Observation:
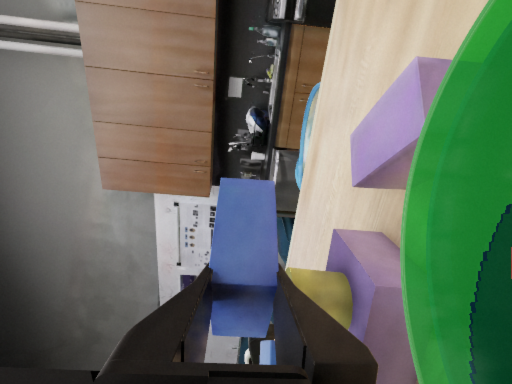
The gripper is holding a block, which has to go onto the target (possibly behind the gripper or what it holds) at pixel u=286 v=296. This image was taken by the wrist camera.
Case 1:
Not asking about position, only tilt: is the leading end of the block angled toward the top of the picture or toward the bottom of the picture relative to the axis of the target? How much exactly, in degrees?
Up, 1°
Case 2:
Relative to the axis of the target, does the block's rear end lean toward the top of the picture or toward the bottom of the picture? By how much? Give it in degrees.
Down, 1°
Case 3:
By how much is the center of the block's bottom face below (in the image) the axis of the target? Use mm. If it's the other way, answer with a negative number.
-23
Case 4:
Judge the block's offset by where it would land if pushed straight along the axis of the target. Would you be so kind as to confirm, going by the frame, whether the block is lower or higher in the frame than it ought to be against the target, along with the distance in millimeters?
Higher, 23 mm
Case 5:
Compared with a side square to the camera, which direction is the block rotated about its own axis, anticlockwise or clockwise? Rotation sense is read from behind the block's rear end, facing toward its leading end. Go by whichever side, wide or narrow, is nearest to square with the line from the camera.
Anticlockwise
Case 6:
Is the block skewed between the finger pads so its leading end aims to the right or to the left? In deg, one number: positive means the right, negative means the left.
90
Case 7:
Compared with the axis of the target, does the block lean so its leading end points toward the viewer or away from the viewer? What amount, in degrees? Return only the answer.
Toward, 2°
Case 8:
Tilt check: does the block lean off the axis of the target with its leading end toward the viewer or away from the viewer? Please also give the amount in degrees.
Toward, 2°
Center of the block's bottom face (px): [270, 259]
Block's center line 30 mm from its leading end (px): [225, 257]
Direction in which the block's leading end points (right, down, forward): [1.00, 0.06, 0.04]
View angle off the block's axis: 84°
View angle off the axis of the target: 79°
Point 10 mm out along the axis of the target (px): [272, 295]
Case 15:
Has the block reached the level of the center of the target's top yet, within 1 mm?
No
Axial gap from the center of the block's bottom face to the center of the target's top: 12 mm
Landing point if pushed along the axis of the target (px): [288, 260]
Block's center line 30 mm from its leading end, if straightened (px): [225, 256]
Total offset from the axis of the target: 24 mm
